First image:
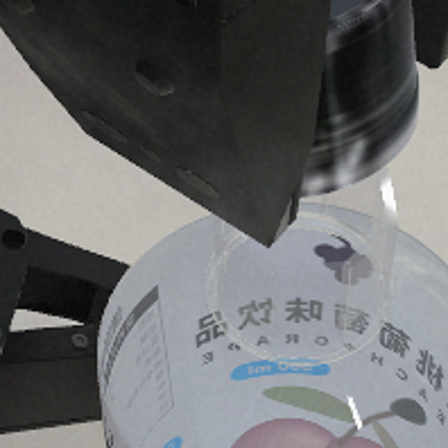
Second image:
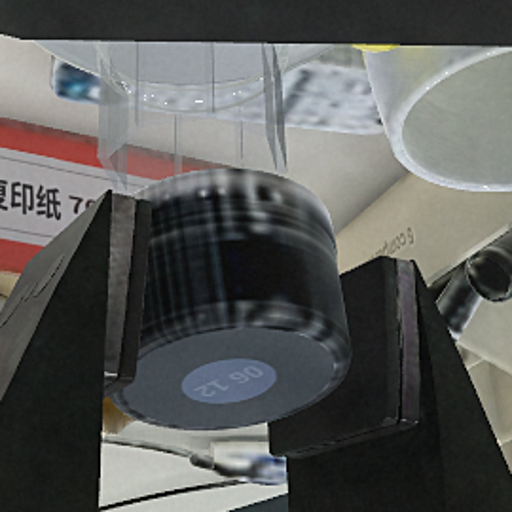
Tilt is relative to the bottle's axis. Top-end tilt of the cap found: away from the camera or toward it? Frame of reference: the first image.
The top end is tilted 6° away from the camera.

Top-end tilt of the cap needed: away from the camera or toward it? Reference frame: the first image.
The top end needs tilting 6° toward the camera.

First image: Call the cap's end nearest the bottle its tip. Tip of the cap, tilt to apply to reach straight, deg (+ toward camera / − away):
-6°

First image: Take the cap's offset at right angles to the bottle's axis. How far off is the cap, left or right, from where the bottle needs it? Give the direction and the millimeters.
2 mm left

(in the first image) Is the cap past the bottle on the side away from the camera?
Yes

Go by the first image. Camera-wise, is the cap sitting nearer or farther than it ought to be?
farther

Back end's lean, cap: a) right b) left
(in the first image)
b
